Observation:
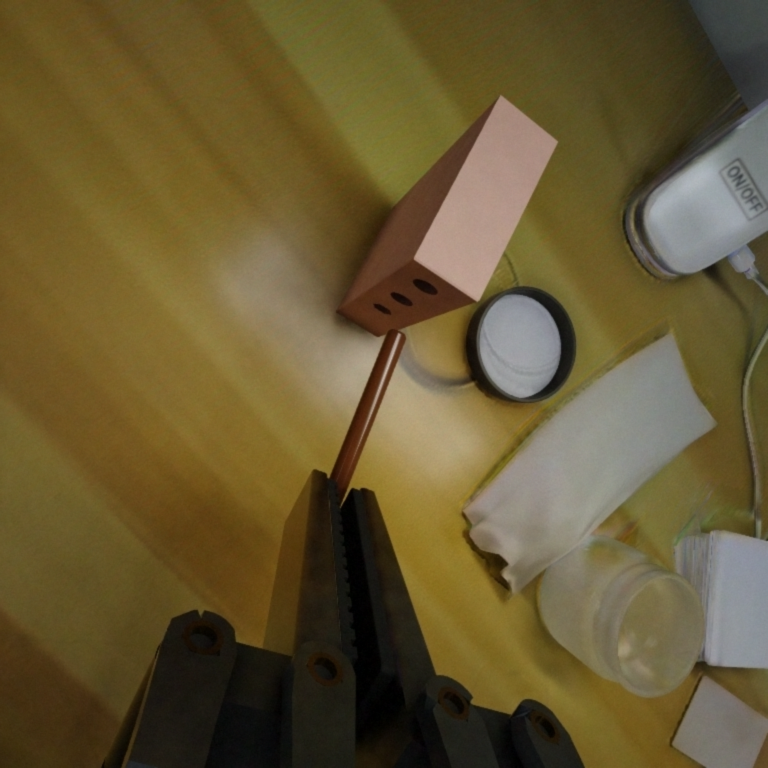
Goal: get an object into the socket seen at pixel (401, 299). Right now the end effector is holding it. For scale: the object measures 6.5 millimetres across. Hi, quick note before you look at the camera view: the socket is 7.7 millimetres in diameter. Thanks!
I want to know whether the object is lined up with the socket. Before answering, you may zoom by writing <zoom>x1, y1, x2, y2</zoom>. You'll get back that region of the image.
<zoom>300, 250, 450, 400</zoom>
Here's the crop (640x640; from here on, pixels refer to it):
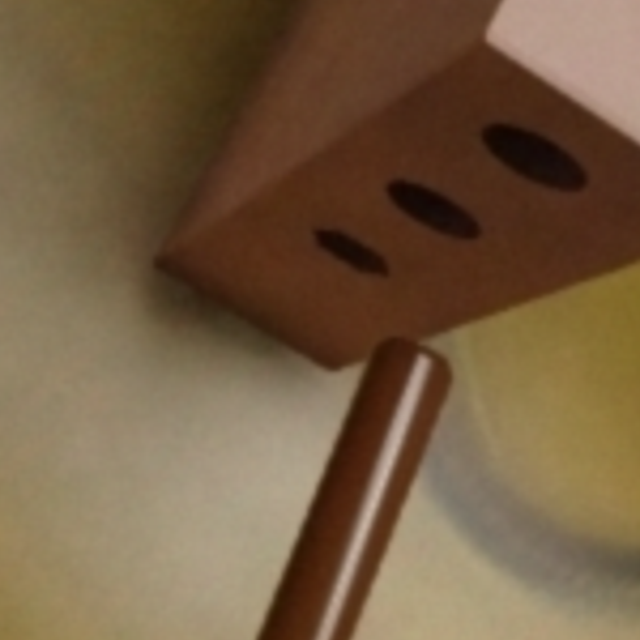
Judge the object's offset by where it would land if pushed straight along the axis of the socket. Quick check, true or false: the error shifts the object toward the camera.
False
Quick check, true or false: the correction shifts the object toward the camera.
True
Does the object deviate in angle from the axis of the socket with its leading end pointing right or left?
Left
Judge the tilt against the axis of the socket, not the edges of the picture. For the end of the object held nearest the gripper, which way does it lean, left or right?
right
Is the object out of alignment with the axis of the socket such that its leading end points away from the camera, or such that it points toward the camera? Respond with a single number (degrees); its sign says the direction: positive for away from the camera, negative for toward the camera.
-1
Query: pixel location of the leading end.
x=417, y=352
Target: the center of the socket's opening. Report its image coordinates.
x=432, y=210
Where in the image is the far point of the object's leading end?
x=411, y=362
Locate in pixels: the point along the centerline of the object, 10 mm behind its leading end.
x=368, y=475
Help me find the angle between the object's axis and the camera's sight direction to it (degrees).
75
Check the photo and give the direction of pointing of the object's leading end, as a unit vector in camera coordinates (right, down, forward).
[0.36, -0.92, 0.16]
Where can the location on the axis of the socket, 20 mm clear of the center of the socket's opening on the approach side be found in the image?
x=306, y=449
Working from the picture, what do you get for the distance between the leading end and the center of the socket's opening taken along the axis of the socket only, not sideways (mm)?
8
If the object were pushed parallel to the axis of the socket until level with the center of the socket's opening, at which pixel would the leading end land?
x=467, y=256
